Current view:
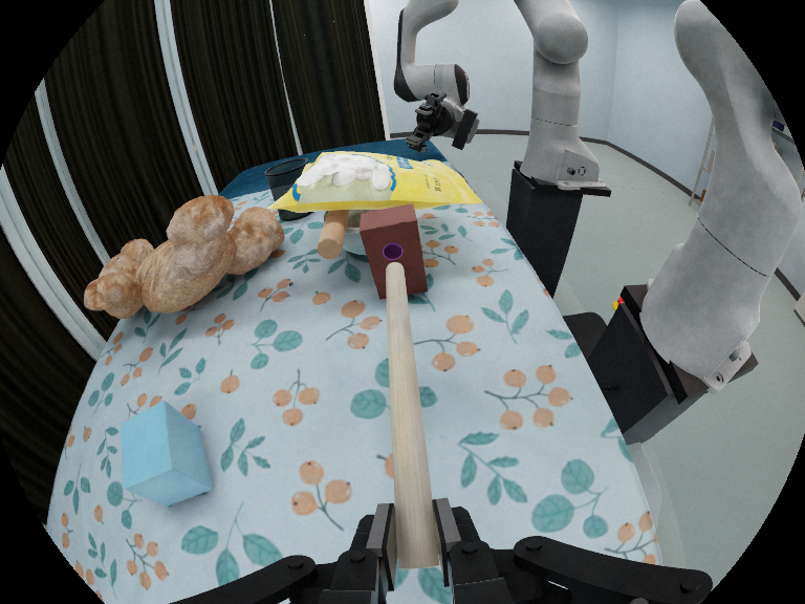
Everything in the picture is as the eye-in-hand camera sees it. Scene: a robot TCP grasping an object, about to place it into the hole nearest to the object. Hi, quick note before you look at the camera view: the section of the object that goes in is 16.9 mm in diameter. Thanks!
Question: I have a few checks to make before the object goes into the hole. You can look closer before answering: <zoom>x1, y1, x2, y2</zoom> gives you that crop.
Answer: <zoom>350, 210, 490, 350</zoom>
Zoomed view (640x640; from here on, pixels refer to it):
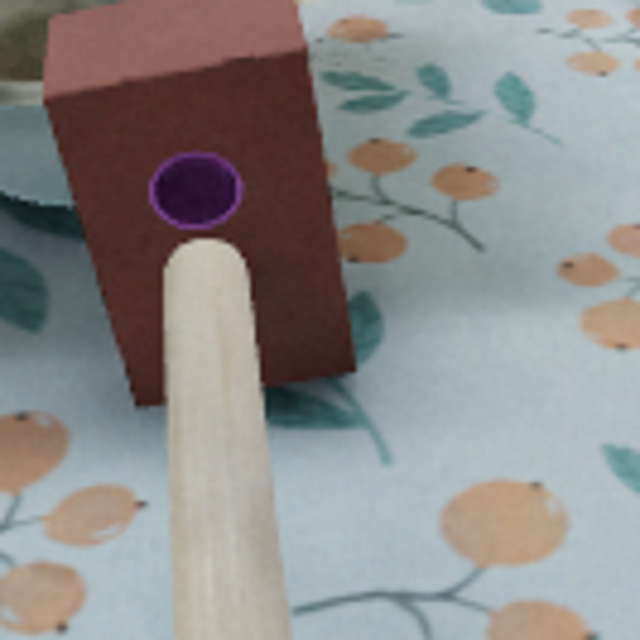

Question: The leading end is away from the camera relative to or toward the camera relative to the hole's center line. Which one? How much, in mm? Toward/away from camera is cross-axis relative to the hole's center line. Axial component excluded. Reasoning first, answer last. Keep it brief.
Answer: Leading end at [205, 273], hole at [195, 191]
Gap along the axis ≈ 37.2 mm
Pushed straight in, it lands at [197, 174]
Its miss has a component of 16.3 px toward the camera
Scale that way ≈ 3.63 px/mm
Offset = 16.3 / 3.63 = 4.5 mm
Final answer: toward, 4.5 mm

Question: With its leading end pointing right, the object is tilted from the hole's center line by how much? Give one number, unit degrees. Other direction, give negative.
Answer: 0

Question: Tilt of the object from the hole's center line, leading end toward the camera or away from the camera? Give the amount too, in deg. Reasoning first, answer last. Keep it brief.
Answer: If it were straight, the object would be seen about 38° from end-on
It's seen about 30° from end-on
Its back end leans 38 - 30 = 8° toward the camera, so its leading end points away from the camera
Final answer: away, 8°
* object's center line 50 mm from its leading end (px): [216, 417]
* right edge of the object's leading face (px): [247, 270]
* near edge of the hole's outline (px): [193, 156]
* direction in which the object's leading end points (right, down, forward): [-0.06, -0.59, 0.80]
